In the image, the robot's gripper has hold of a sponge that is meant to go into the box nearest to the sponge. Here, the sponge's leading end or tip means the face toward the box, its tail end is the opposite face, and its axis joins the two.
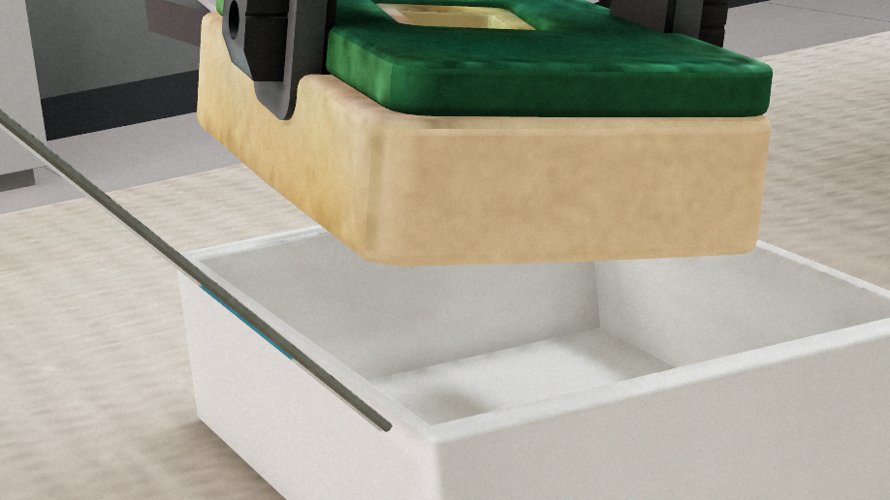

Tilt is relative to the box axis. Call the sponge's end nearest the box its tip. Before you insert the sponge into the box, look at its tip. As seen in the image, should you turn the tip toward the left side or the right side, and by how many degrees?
The right side, 10 degrees

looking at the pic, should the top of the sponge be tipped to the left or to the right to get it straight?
left

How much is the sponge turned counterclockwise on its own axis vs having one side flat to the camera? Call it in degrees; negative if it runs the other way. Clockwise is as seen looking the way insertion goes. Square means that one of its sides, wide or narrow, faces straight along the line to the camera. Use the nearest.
22

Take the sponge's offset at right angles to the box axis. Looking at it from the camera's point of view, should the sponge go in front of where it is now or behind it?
behind

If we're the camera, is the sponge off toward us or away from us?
toward us

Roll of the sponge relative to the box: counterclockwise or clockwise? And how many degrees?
1° clockwise

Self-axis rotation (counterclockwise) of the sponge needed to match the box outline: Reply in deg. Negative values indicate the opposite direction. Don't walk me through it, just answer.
1

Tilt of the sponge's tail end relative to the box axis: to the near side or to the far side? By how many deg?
1° to the far side

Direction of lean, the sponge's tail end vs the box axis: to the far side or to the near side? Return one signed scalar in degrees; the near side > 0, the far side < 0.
-1

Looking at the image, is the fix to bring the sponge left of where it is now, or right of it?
The fix is to bring it right.

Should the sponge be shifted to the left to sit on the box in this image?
No
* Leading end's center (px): (454, 183)
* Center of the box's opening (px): (519, 279)
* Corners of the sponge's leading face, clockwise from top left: (177, 119), (514, 121), (794, 262), (369, 270)
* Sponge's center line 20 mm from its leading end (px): (463, 70)
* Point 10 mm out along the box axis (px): (514, 225)
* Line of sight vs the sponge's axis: 78°
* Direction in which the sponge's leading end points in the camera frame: [-0.07, 0.97, 0.24]
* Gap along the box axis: 19.8 mm
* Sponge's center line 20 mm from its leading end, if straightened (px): (442, 70)
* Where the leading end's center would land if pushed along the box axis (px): (465, 291)
